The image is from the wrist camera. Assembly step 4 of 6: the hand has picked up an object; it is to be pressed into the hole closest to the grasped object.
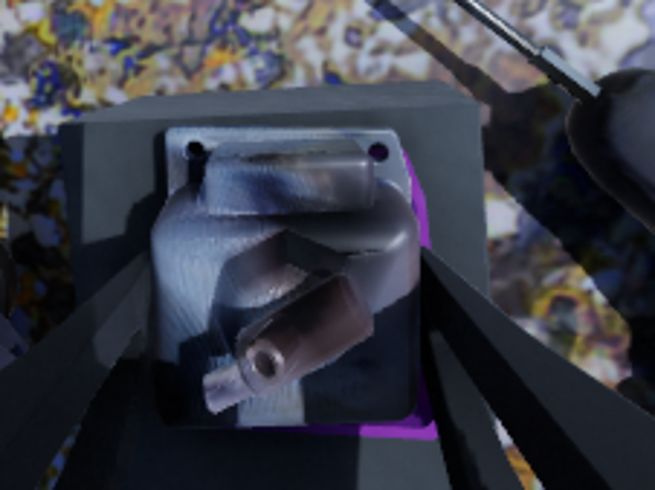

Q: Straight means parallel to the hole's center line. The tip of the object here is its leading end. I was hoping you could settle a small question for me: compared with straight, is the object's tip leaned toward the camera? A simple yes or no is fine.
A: No
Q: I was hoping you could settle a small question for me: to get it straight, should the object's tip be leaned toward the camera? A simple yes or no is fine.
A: Yes
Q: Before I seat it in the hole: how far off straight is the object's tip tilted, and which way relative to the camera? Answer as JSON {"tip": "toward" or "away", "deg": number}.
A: {"tip": "away", "deg": 2}
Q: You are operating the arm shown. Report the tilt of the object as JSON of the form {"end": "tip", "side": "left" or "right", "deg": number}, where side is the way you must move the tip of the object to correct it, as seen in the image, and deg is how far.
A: {"end": "tip", "side": "right", "deg": 8}
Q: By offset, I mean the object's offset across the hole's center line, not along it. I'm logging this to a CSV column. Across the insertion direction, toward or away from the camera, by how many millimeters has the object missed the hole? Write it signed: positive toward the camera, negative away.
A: 10.4
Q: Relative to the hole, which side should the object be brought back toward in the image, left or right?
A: Right
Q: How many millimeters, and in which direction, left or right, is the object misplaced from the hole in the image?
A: 6.2 mm, left
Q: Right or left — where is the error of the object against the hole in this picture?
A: Left
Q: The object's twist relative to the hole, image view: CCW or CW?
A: CW
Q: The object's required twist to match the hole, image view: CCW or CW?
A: CCW
